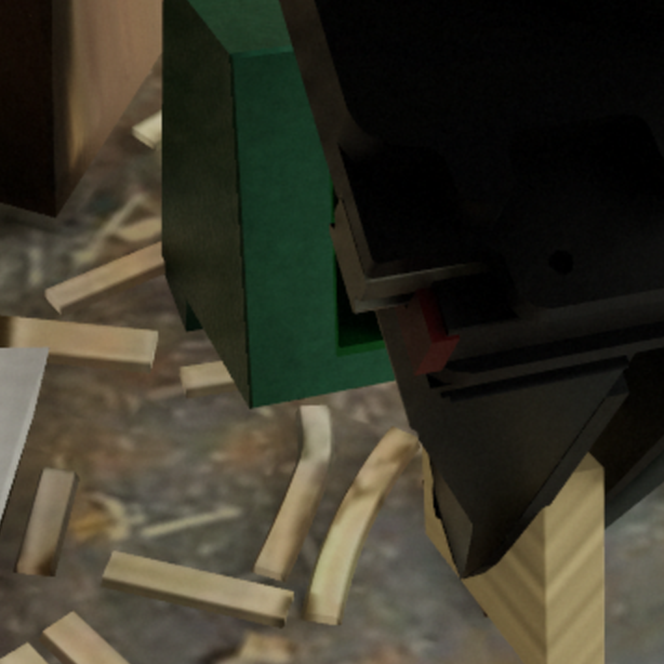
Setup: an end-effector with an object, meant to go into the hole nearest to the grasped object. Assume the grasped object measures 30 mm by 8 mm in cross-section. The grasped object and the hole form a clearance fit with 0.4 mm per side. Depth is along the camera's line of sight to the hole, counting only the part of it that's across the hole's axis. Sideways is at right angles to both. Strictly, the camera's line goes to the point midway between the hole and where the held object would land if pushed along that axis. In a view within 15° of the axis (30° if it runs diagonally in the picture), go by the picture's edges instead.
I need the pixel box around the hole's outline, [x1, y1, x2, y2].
[331, 146, 394, 348]
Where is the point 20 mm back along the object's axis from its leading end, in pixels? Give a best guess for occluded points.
(501, 496)
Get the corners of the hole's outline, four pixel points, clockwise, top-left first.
(331, 155), (390, 146), (394, 337), (338, 348)
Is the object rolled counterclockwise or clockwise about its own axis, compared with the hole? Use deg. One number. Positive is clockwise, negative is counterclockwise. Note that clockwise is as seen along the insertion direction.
0
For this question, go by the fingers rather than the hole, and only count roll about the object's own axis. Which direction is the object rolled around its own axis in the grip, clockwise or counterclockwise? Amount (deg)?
0°
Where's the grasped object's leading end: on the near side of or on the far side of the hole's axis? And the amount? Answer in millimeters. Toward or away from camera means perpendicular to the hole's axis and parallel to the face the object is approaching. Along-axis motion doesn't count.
18 mm to the far side
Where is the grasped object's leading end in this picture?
(448, 433)
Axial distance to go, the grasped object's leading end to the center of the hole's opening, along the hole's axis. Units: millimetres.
23 mm
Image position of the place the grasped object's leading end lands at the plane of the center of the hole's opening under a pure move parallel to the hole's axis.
(393, 357)
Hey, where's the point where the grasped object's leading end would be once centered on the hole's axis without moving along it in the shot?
(418, 320)
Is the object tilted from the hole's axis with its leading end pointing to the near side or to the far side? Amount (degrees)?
4° to the far side
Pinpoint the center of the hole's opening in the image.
(364, 249)
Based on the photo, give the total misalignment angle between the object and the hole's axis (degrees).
5
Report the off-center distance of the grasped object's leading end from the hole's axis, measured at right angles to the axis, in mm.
19
